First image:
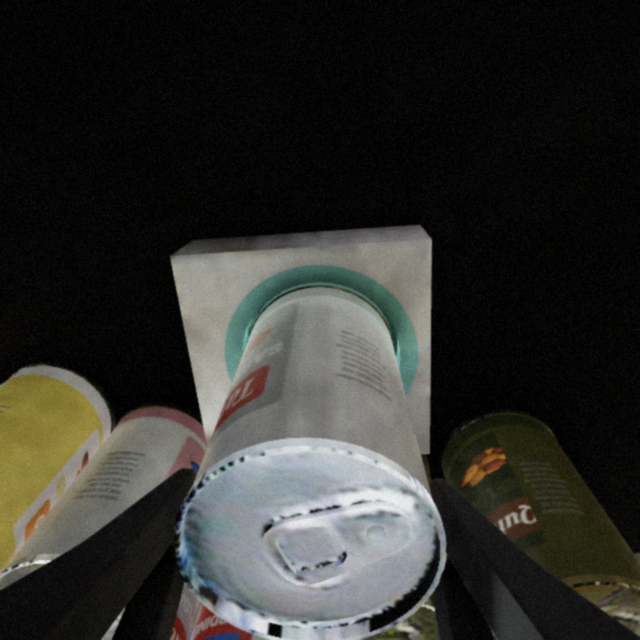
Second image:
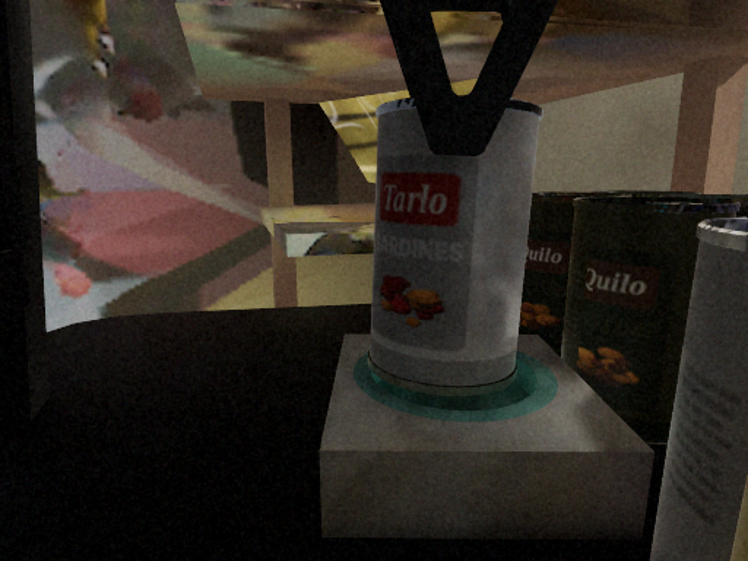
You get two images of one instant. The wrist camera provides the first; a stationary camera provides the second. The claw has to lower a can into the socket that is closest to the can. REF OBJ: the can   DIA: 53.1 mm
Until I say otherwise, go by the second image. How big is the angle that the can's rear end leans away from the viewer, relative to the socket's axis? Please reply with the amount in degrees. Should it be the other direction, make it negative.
+2
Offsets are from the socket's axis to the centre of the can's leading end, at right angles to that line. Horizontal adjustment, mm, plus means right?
4 mm
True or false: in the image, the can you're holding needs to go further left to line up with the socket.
False
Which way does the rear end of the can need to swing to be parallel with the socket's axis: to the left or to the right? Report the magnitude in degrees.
Left, 2°
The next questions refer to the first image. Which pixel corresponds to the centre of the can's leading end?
[320, 351]
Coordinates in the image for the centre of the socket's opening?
[320, 358]
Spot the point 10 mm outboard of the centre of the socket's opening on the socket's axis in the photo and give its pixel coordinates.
[319, 371]
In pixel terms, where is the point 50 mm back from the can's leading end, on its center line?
[315, 436]
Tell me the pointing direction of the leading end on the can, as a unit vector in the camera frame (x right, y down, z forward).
[0.03, -0.40, 0.92]
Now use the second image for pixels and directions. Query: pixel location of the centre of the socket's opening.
[452, 370]
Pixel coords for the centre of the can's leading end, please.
[440, 363]
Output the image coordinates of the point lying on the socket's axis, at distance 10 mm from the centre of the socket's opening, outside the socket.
[453, 344]
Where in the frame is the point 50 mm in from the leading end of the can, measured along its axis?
[449, 226]
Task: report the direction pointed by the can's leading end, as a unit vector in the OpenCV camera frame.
[-0.03, 0.98, 0.20]
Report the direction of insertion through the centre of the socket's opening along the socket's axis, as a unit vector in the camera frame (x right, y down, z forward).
[0.00, 0.98, 0.22]
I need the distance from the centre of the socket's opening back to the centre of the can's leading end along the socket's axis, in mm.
2 mm
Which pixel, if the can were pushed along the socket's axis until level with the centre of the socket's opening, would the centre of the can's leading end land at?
[440, 370]
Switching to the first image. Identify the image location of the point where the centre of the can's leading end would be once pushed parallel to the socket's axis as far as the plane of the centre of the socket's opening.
[320, 348]
